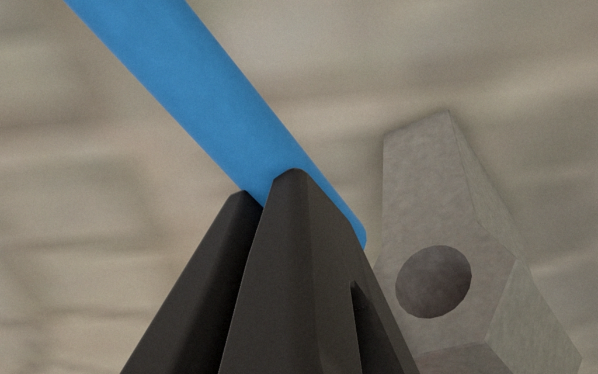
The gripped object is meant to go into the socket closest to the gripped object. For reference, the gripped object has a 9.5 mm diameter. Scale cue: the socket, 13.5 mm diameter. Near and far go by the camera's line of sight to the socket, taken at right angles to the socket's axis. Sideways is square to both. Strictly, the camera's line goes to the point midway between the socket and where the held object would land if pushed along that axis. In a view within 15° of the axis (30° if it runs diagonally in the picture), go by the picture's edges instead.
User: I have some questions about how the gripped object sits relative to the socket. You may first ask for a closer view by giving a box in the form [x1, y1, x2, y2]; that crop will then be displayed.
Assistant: [160, 14, 520, 374]
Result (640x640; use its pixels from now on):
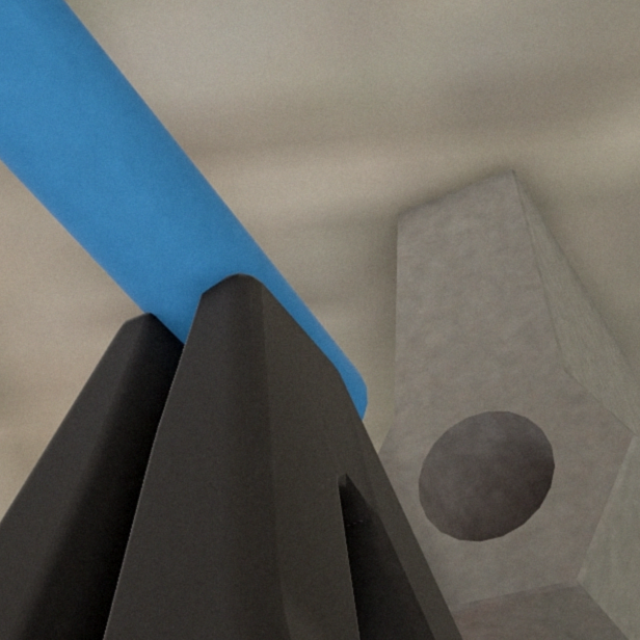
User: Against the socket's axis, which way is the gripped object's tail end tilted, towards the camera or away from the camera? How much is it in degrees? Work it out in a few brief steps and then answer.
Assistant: Leading end at [318, 414]
30 mm back along its center line: [126, 192]
If it were straight, that would be at [95, 192]
The difference has a component of 19.7 px towards the camera
At about 8.08 px/mm, that's 19.7 / 8.08 = 2.4 mm
Its tail end leans asin(2.4 / 30) = 5° that way, so its leading end points away from the camera
Final answer: 5° towards
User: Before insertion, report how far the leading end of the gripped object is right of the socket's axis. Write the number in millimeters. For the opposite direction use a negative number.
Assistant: -7.0
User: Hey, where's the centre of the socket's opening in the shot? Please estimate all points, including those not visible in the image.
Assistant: [484, 474]
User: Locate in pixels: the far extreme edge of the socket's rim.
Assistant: [443, 433]
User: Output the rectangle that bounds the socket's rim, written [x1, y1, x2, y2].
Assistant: [418, 411, 554, 540]
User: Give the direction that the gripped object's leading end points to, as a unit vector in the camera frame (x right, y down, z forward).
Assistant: [0.46, 0.54, 0.71]
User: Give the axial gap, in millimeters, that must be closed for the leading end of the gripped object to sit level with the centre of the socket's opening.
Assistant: 20.7 mm
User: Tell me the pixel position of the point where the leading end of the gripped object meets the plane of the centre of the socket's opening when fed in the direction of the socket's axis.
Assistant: [425, 520]
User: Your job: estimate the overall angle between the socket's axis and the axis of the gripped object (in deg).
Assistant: 6
